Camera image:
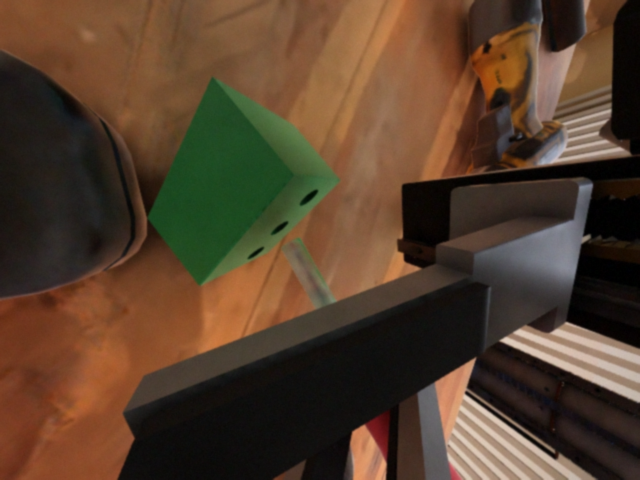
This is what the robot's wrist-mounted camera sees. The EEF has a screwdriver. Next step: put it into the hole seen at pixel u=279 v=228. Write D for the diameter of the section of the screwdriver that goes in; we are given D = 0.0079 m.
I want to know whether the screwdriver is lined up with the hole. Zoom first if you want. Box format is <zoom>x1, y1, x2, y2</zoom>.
<zoom>210, 150, 390, 330</zoom>
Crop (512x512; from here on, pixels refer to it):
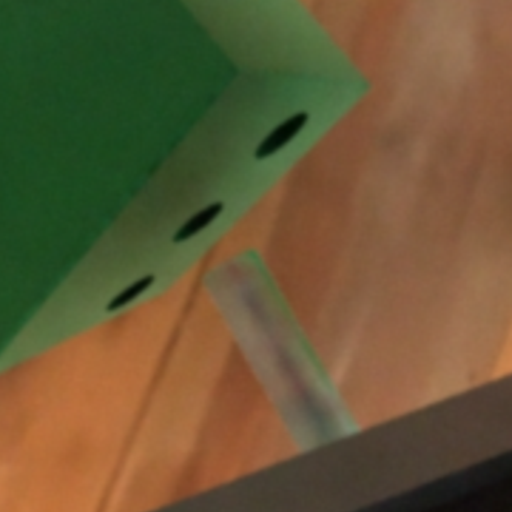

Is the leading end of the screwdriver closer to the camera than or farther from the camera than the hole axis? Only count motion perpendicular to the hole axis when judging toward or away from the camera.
closer

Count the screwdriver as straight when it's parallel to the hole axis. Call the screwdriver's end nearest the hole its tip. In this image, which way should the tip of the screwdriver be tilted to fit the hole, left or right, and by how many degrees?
Left, 9 degrees

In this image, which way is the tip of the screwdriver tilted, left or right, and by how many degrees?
Right, 9 degrees
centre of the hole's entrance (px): (198, 222)
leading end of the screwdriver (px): (228, 263)
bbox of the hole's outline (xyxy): [173, 202, 223, 242]
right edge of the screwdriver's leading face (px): (255, 248)
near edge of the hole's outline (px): (194, 216)
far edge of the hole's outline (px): (203, 227)
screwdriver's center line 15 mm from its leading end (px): (288, 369)

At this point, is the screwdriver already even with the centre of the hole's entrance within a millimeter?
no
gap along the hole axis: 10 mm
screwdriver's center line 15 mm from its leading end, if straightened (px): (304, 357)
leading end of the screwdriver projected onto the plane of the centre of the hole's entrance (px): (180, 204)
